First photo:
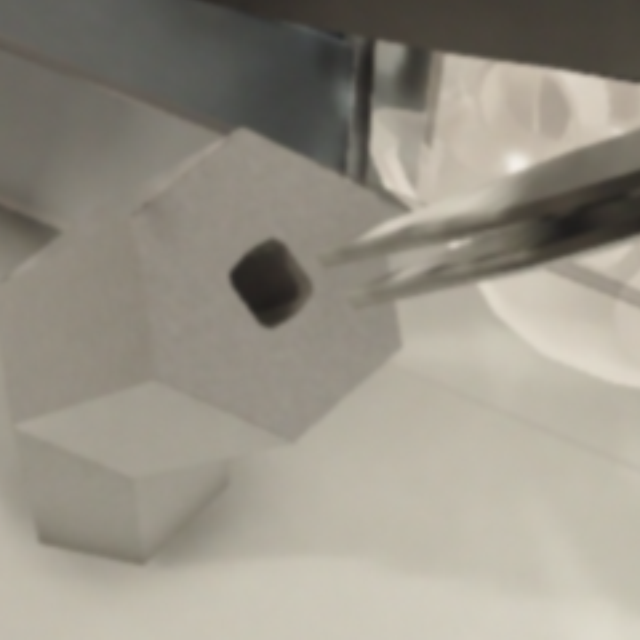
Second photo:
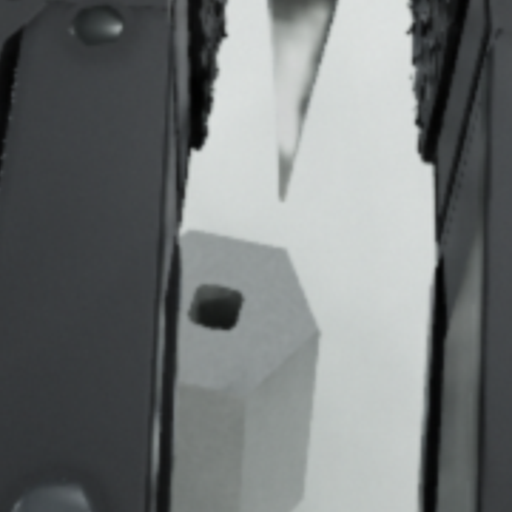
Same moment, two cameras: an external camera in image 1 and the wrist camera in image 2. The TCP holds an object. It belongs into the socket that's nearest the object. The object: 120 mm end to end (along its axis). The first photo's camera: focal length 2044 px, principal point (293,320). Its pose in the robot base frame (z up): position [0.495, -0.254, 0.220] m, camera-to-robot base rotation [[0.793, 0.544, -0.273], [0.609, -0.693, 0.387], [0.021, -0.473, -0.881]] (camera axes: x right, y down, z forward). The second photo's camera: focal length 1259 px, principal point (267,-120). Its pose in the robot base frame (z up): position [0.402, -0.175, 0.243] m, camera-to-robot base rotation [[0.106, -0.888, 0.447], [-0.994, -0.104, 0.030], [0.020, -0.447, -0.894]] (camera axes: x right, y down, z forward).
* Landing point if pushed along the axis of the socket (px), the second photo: (275,327)
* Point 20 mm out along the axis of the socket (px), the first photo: (358,250)
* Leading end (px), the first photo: (336,278)
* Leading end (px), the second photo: (285,185)
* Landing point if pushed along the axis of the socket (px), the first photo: (197,328)
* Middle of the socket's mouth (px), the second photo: (215,307)
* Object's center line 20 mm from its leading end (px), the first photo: (448,243)
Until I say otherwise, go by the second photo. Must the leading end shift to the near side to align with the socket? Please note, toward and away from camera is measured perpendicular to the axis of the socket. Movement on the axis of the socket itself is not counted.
No
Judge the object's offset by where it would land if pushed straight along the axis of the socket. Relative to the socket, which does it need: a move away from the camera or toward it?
away
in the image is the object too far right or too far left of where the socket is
too far right
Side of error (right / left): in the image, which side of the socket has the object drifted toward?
Right
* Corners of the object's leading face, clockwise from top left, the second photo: (285,169), (294,170), (286,202), (277,201)
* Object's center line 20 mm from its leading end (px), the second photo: (295,81)
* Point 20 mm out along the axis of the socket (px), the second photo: (218,221)
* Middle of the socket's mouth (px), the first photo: (271,283)
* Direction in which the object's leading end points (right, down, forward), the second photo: [-0.06, 0.85, 0.53]
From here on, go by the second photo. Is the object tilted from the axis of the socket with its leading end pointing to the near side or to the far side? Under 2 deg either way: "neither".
neither
